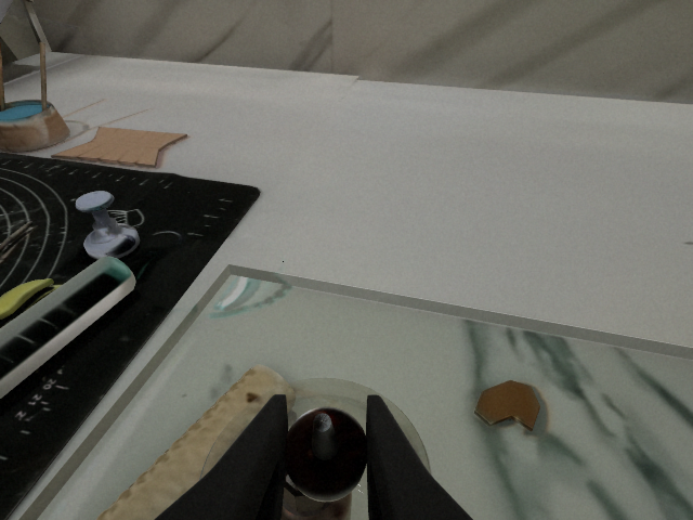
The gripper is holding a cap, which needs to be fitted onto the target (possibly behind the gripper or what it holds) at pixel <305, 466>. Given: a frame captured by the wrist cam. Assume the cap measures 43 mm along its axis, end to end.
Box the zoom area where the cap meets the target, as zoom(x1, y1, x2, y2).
zoom(200, 240, 480, 520)
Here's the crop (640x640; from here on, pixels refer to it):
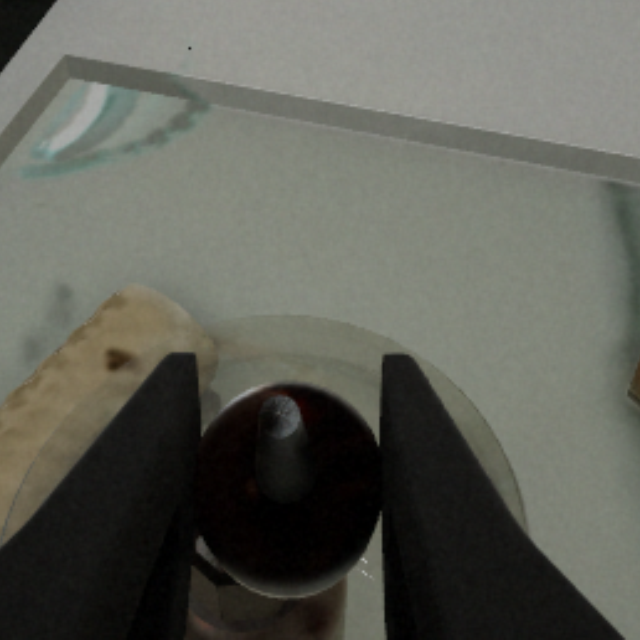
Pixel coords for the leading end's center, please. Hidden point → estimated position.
(290, 500)
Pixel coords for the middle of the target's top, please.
(241, 517)
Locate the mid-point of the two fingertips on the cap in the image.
(290, 394)
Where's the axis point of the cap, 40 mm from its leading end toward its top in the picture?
(279, 422)
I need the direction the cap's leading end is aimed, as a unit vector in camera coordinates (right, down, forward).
[-0.02, 0.55, 0.83]
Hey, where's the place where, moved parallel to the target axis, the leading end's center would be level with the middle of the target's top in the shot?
(290, 510)
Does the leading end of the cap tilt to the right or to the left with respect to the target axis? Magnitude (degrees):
right, 2°
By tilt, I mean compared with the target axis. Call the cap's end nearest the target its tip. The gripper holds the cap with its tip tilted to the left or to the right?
The tip is tilted to the right.
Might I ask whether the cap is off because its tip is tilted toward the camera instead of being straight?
No
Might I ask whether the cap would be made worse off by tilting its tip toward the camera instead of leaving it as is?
No
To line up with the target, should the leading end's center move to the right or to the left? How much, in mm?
left, 5.9 mm
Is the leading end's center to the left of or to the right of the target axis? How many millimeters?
right, 5.9 mm
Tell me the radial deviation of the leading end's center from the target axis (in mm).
5.9 mm
